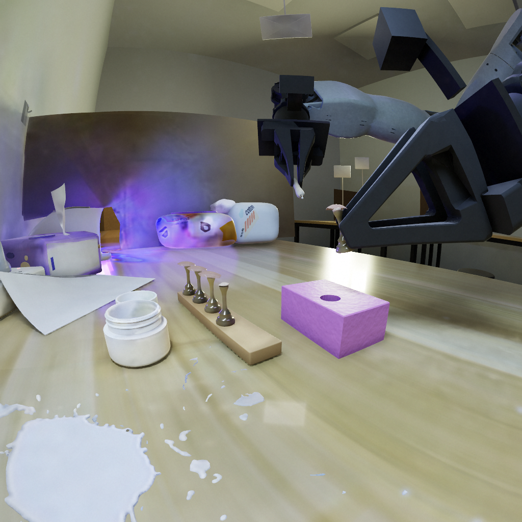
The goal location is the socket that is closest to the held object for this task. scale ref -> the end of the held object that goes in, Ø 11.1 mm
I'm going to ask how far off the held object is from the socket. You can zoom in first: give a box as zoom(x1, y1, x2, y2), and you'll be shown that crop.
zoom(280, 210, 420, 350)
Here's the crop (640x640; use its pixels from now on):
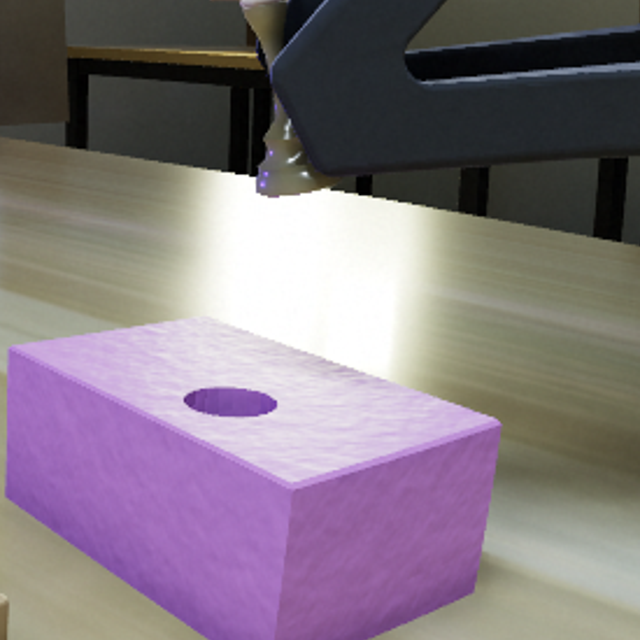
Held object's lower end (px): [300, 186]
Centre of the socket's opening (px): [230, 401]
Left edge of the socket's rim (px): [183, 398]
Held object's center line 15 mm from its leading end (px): [277, 66]
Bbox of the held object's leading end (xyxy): [256, 175, 344, 198]
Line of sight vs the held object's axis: 79.7°
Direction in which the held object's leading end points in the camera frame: [0.23, 0.96, 0.15]
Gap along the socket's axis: 26.2 mm
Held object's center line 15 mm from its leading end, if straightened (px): [305, 64]
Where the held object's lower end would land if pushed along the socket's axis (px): [287, 391]

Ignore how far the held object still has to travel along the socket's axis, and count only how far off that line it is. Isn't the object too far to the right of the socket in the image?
Yes

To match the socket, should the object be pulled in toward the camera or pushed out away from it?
Pulled in

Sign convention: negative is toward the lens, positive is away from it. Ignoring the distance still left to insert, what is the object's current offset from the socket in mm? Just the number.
5.6

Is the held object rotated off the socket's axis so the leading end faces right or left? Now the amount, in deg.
13.1° right

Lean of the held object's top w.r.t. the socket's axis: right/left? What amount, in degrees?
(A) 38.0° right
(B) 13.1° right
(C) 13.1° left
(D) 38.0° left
C
